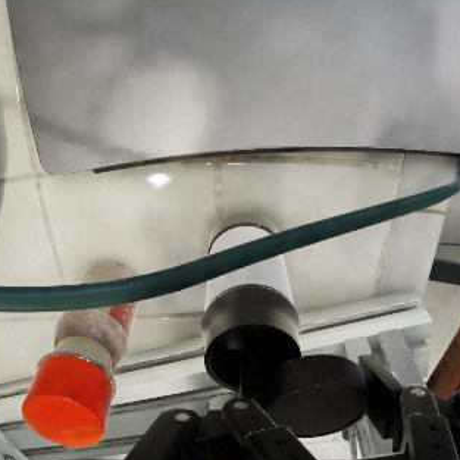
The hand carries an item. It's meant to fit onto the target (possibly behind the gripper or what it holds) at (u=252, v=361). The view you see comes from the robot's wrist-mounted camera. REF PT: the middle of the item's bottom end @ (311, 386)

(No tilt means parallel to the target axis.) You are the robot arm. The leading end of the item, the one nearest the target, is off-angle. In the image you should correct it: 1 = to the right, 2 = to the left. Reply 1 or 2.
2
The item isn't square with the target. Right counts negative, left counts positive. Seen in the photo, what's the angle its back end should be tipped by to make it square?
-2°
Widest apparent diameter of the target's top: 97 px
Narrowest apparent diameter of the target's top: 69 px
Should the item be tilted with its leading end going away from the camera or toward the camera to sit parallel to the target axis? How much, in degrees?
Away, 8°
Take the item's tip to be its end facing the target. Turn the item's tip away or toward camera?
away
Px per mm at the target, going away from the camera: 1.7
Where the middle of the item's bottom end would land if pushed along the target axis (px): (309, 375)
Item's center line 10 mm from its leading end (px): (314, 406)
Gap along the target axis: 6.3 mm
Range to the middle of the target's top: 16.0 cm
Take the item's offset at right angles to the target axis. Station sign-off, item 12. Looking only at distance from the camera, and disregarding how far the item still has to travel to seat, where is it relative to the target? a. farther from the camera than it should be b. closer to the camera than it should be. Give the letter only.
a
